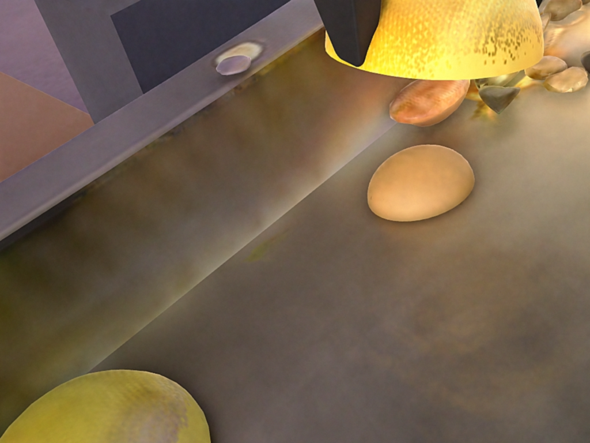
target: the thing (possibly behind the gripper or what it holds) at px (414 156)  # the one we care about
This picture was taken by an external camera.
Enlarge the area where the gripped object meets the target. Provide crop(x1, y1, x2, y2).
crop(290, 0, 590, 300)
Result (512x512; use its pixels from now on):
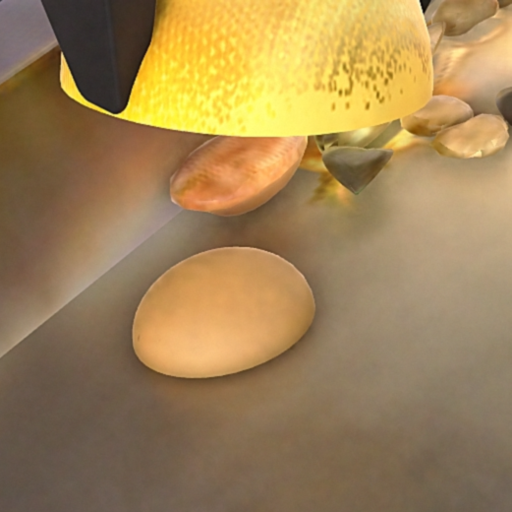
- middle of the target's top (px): (213, 267)
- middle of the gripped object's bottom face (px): (235, 82)
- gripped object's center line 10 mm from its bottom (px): (238, 17)
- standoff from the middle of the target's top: 32.1 mm
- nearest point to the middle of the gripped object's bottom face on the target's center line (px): (183, 99)
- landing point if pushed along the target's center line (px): (259, 251)

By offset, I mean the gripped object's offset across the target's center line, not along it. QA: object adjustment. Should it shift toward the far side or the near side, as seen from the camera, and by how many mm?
Near side, 2.2 mm

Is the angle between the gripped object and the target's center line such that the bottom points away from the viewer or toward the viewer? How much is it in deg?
11° toward

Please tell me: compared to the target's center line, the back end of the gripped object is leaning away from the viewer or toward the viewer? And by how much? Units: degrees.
11° away

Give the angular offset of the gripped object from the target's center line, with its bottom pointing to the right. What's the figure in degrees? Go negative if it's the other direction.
-11

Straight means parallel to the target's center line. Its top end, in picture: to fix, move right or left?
left
